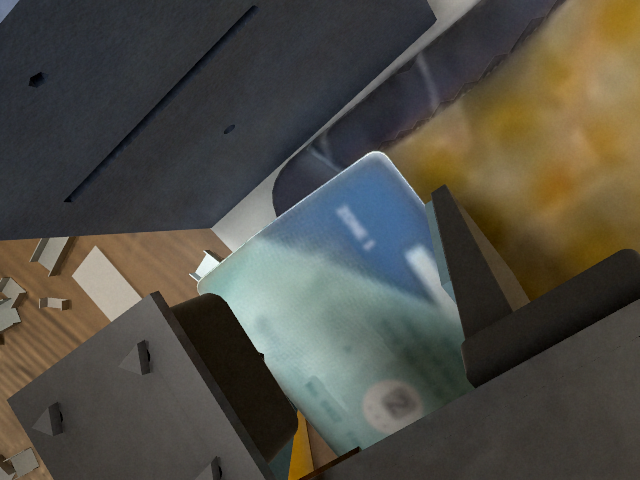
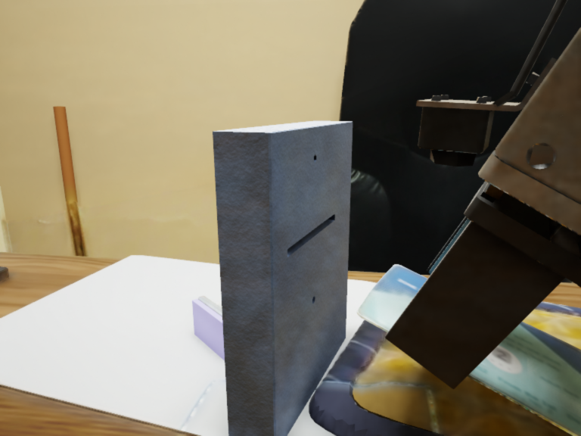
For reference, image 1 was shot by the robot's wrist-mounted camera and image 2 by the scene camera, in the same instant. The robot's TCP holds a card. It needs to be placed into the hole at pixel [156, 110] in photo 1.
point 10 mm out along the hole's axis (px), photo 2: [333, 234]
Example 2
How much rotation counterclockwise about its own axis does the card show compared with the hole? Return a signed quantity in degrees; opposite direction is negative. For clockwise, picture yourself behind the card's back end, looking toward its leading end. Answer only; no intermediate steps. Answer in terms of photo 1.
1.6
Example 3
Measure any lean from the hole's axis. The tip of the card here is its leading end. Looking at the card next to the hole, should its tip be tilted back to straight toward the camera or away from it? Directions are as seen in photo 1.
Its tip should be tilted back away from the camera.
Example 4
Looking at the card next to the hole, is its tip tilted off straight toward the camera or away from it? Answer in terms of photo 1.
Its tip is tilted off toward the camera.
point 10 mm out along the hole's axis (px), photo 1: [181, 143]
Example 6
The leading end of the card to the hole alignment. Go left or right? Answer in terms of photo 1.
left
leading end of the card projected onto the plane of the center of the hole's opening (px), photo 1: [204, 122]
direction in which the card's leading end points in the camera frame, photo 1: [-0.62, -0.77, -0.15]
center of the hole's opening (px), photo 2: [314, 232]
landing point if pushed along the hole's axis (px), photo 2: [314, 274]
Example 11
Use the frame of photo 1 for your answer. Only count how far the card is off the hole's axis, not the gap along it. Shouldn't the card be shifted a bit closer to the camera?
Yes
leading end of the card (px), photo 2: [375, 284]
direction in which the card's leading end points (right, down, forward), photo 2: [-0.84, -0.41, 0.36]
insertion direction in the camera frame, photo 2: [-0.91, -0.10, 0.39]
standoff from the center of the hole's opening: 31.8 mm
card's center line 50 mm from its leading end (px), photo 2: [479, 337]
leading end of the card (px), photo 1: [277, 216]
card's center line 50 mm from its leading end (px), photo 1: [396, 364]
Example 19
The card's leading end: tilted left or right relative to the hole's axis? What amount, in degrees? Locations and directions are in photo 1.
left, 1.7°
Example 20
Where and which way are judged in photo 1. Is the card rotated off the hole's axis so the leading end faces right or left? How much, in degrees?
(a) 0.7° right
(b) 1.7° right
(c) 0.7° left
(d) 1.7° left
d
